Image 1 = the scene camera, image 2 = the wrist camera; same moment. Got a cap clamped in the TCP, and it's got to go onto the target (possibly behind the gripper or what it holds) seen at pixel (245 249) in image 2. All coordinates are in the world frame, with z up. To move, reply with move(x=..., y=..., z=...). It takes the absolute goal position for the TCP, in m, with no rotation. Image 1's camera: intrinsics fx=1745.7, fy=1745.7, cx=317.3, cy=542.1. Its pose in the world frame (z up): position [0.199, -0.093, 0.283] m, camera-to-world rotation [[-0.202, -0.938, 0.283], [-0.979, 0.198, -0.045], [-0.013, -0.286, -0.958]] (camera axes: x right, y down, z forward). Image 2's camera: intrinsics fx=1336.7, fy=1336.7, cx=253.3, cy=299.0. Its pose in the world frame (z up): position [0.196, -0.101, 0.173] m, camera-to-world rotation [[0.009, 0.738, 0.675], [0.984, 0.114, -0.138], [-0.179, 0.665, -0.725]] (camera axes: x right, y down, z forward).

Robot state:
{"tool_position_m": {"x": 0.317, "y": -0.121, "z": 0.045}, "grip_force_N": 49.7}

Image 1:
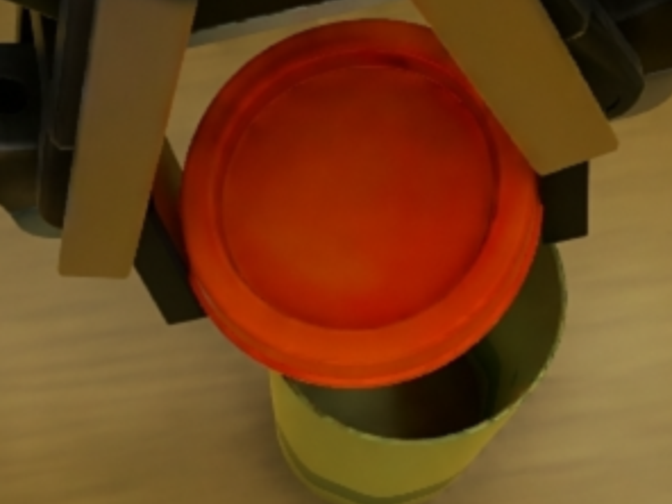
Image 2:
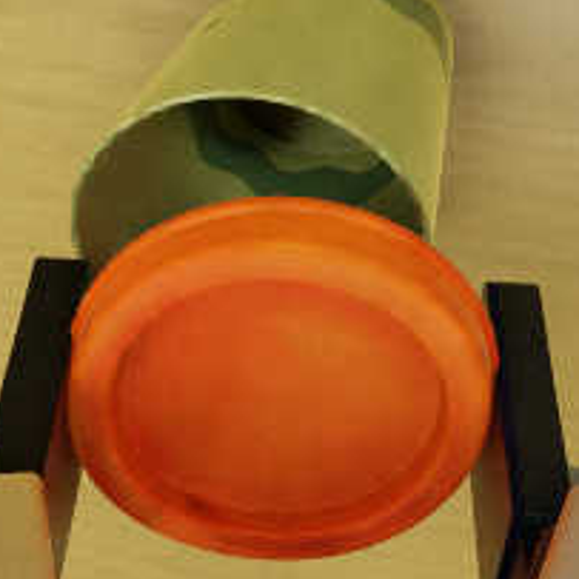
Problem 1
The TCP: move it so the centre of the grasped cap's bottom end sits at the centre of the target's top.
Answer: move(x=0.307, y=-0.127, z=0.033)
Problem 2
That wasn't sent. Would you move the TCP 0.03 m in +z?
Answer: move(x=0.317, y=-0.121, z=0.075)
